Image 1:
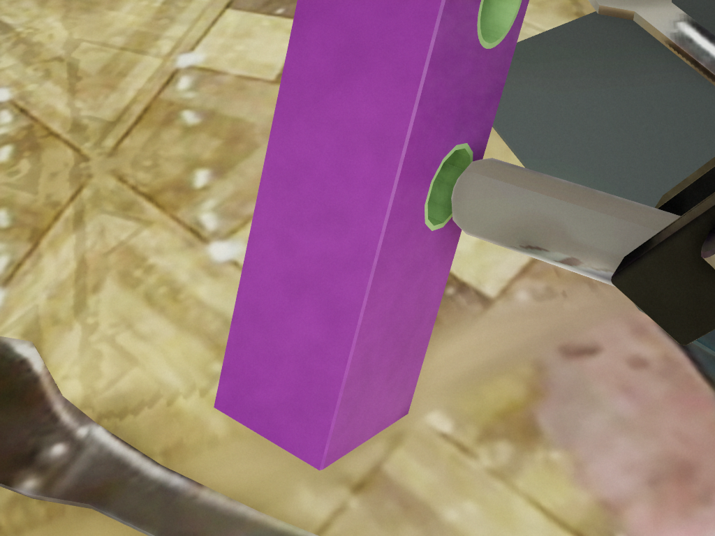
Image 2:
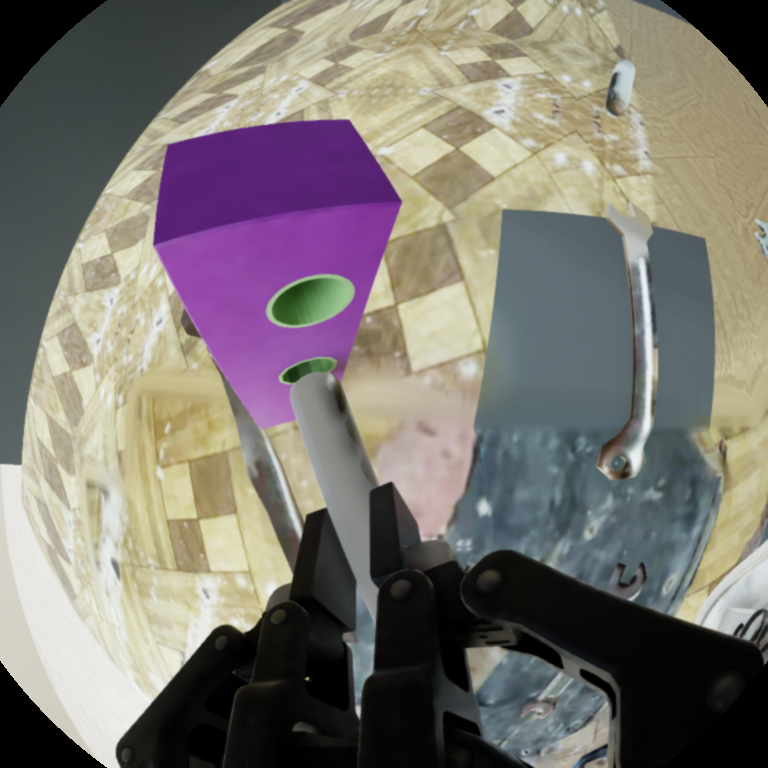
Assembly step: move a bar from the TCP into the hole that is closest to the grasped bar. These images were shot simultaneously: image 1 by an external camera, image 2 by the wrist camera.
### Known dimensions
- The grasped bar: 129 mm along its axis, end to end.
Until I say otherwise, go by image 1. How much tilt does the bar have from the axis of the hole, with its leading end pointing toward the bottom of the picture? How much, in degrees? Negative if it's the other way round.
3
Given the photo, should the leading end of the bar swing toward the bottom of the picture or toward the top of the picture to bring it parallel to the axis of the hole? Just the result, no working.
up
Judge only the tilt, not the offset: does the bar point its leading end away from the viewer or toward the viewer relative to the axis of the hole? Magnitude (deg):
0°
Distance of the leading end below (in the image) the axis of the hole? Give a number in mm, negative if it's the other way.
-0.5
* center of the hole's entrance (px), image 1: (449, 187)
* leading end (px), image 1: (458, 188)
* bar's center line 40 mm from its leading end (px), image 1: (609, 240)
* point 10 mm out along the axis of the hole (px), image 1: (484, 201)
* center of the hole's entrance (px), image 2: (308, 371)
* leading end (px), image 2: (310, 376)
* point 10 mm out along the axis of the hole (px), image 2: (315, 395)
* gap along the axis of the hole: 2.3 mm
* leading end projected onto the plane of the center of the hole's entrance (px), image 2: (308, 370)
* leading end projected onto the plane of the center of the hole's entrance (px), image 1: (450, 185)
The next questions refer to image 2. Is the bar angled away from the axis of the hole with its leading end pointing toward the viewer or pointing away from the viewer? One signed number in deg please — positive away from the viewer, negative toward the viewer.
3
